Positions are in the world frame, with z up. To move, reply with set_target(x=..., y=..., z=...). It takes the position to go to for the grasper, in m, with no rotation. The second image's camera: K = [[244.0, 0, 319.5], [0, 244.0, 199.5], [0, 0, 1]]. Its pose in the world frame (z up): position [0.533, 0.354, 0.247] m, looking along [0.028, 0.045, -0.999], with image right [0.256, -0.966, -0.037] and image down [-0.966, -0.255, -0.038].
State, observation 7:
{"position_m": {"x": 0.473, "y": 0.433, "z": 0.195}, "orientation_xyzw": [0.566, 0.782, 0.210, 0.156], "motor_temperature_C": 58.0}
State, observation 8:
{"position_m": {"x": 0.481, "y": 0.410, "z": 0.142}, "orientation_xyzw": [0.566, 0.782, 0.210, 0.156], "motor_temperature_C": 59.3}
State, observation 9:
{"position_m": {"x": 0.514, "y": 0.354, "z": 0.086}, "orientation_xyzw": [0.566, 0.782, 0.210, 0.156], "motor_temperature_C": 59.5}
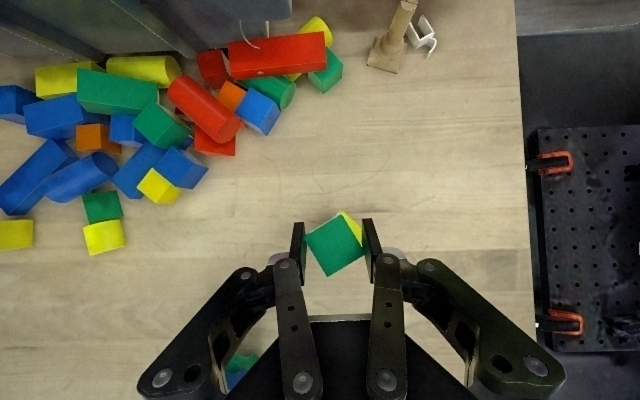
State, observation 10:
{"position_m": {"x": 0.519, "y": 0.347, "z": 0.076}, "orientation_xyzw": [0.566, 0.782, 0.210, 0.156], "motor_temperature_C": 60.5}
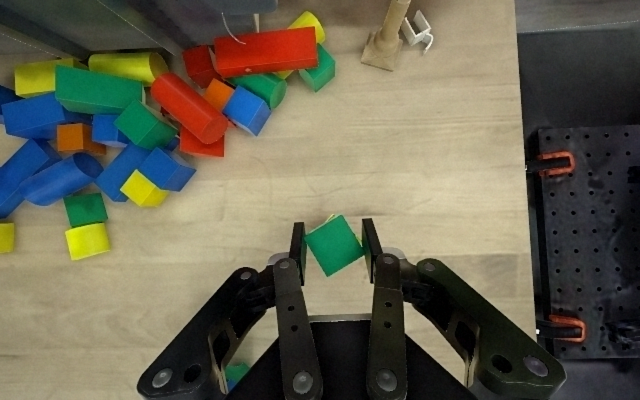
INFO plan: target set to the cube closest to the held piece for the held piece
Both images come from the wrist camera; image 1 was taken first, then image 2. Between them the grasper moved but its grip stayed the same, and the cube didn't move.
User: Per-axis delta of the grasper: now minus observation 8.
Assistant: {"x": 0.038, "y": -0.063, "z": -0.066}

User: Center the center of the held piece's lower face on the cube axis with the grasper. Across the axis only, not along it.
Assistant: set_target(x=0.518, y=0.346, z=0.076)
